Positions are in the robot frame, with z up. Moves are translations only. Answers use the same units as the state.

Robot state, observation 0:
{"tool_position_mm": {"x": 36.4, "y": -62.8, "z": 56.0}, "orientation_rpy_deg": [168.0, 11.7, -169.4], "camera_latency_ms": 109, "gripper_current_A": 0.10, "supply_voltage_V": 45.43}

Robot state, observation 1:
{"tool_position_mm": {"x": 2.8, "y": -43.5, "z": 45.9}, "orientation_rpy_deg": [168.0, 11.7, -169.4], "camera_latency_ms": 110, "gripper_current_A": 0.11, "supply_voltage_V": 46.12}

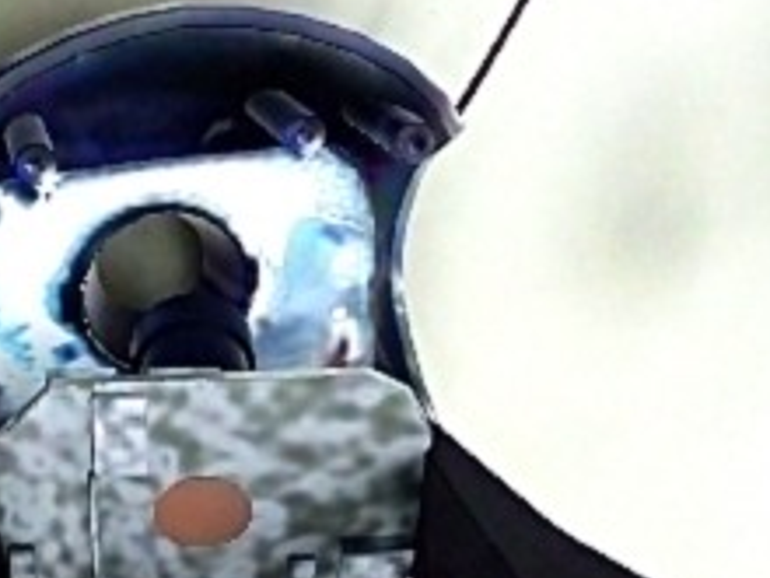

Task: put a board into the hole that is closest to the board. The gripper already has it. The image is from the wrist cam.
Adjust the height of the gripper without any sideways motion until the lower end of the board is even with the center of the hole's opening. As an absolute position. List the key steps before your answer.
Now at {"x": 2.8, "y": -43.5, "z": 45.9}
Move by {"x": 0.0, "y": 0.0, "z": -4.4}
x: 2.8 + 0.0 = 2.8
y: -43.5 + 0.0 = -43.5
z: 45.9 - 4.4 = 41.5
Answer: {"x": 2.8, "y": -43.5, "z": 41.5}
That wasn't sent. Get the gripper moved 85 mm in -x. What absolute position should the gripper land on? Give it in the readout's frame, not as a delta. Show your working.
Now at {"x": 2.8, "y": -43.5, "z": 45.9}
Move by {"x": -85.0, "y": 0.0, "z": 0.0}
x: 2.8 - 85.0 = -82.2
y: -43.5 + 0.0 = -43.5
z: 45.9 + 0.0 = 45.9
Answer: {"x": -82.2, "y": -43.5, "z": 45.9}
